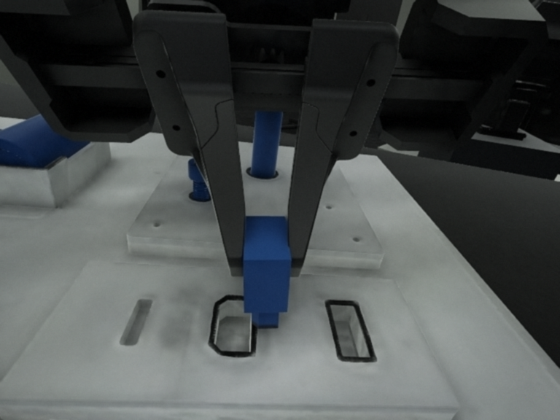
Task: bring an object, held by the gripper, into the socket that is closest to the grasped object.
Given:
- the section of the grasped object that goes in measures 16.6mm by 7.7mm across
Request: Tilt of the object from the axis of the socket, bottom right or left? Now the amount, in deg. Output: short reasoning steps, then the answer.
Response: Bottom at (264, 307)
20 mm back along its center line: (265, 255)
If it were straight, that would be at (271, 256)
The difference has a component of 5.6 px left
At about 3.56 px/mm, that's 5.6 / 3.56 = 1.6 mm
Its tail end leans asin(1.6 / 20) = 5° that way, so its bottom points right
Final answer: 5° right
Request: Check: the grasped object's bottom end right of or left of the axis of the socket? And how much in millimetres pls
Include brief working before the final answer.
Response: Bottom at (264, 307), socket at (234, 322)
Gap along the axis ≈ 5.4 mm
Pushed straight in, it lands at (262, 319)
Its miss has a component of 27.6 px right
Scale that way ≈ 3.17 px/mm
Offset = 27.6 / 3.17 = 8.7 mm
Final answer: 8.7 mm right
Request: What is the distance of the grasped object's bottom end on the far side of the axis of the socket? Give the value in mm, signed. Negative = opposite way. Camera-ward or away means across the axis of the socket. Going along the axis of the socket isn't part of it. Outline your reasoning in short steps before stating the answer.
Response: Bottom at (264, 307), socket at (234, 322)
Gap along the axis ≈ 5.4 mm
Pushed straight in, it lands at (262, 319)
Its miss has a component of 6.2 px away from the camera
Scale that way ≈ 2.54 px/mm
Offset = 6.2 / 2.54 = 2.4 mm
Final answer: 2.4
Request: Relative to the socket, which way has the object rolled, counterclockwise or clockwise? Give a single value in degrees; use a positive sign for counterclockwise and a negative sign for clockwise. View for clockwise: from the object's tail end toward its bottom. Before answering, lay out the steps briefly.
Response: Across its bottom, its midline runs from (251, 307) to (276, 306)
Matched to the socket, that would run from (251, 307) to (276, 307)
So it's rolled about 1° counterclockwise
Final answer: 1
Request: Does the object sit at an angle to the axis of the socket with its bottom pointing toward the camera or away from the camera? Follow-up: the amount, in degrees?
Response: 1° toward
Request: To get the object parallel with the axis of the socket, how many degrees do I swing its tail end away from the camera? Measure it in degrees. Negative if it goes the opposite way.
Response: -1
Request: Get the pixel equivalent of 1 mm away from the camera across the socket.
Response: 2.6
